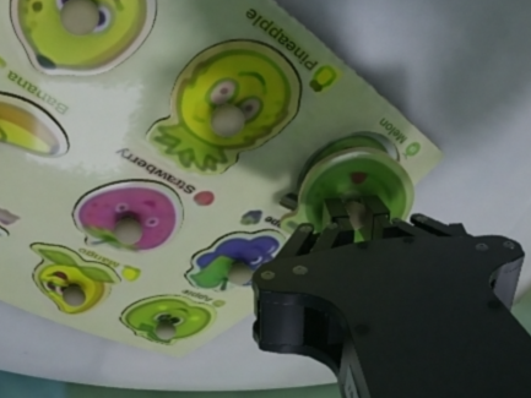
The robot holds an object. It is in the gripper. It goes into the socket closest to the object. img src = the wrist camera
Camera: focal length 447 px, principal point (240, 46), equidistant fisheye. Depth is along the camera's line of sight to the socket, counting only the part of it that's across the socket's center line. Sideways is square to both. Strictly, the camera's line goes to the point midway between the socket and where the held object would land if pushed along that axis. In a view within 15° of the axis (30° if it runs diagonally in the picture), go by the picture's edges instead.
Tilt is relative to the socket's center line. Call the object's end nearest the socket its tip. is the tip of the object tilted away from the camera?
yes

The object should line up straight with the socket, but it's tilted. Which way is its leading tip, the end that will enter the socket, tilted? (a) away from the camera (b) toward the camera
a

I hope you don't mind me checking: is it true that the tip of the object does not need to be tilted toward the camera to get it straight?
No

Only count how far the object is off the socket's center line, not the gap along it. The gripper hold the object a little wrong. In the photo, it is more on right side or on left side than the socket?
Left side

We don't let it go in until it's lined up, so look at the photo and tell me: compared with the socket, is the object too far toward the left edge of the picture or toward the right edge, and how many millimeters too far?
Toward the left edge, 3 mm

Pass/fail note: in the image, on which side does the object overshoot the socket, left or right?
Left

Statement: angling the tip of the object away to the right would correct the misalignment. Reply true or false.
false

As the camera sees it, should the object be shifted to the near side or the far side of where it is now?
the far side
